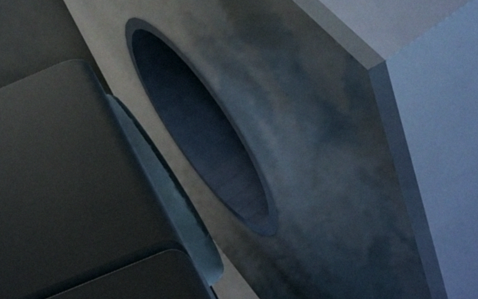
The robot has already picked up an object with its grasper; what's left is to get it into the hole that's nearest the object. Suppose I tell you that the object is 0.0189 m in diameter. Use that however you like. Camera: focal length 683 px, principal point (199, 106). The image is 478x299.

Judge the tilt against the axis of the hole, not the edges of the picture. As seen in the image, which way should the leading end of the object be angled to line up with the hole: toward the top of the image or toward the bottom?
top
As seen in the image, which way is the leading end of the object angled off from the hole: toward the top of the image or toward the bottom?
bottom
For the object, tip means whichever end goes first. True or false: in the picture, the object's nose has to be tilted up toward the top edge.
True
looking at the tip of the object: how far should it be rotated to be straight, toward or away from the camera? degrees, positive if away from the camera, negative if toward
+4°
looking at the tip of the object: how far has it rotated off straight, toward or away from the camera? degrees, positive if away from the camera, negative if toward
-4°
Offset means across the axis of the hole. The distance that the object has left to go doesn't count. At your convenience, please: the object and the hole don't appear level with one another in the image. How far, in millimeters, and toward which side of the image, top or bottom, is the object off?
Toward the bottom, 2 mm
